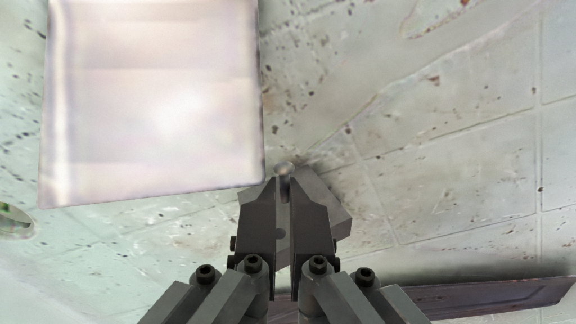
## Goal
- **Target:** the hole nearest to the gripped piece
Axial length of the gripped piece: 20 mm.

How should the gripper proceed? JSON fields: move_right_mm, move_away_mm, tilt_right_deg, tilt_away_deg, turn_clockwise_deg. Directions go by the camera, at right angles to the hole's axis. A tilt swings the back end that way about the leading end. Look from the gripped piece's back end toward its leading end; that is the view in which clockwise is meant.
{"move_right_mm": -3.6, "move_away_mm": 1.6, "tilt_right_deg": -1, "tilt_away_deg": -9, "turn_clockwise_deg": 0}

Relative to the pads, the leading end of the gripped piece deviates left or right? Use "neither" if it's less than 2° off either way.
Right
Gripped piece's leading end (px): (285, 200)
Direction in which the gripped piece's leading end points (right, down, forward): [0.02, 0.81, 0.58]
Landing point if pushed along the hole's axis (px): (286, 236)
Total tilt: 9°
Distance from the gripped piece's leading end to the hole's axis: 4 mm
